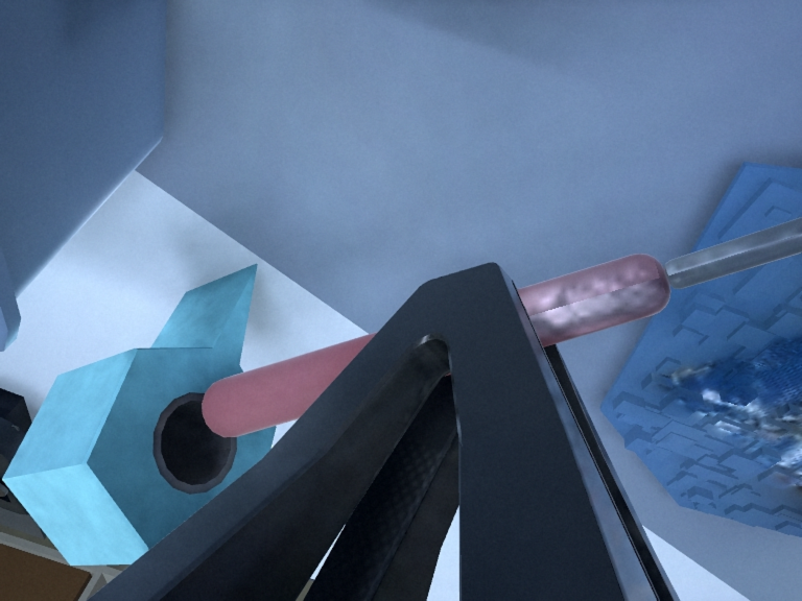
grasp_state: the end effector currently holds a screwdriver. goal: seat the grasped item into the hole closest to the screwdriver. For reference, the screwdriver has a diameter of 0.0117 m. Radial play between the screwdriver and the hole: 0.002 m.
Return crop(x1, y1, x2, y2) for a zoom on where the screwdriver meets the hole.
crop(130, 270, 350, 490)
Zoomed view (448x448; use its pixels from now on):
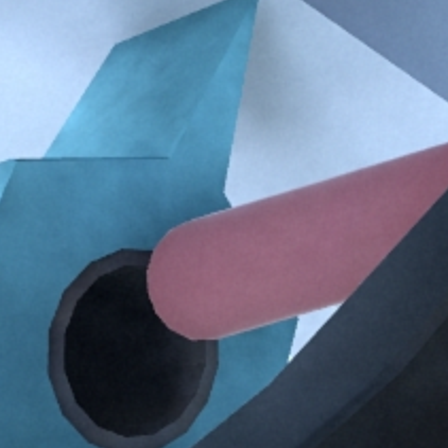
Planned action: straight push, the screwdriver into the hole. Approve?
No. Tilt the screwdriver's tail end 3.1 degrees toward the bottom of the picture, pivoting on its leading end. Move the screwdriver 5.1 mm toward the bottom of the picture and 5.2 mm toward the viewer. Then slide it straight in.
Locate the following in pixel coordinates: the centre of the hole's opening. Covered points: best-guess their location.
(139, 348)
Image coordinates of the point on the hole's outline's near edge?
(63, 366)
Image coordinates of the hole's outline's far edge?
(205, 333)
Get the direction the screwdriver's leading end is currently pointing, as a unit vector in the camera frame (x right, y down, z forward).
[-0.82, 0.30, 0.48]
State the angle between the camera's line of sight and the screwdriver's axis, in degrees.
40.2
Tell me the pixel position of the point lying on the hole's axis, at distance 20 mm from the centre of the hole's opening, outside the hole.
(291, 320)
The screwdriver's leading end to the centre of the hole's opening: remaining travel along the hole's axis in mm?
1.4 mm
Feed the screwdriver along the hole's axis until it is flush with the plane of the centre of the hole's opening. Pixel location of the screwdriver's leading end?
(175, 287)
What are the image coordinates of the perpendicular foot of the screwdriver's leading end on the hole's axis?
(148, 347)
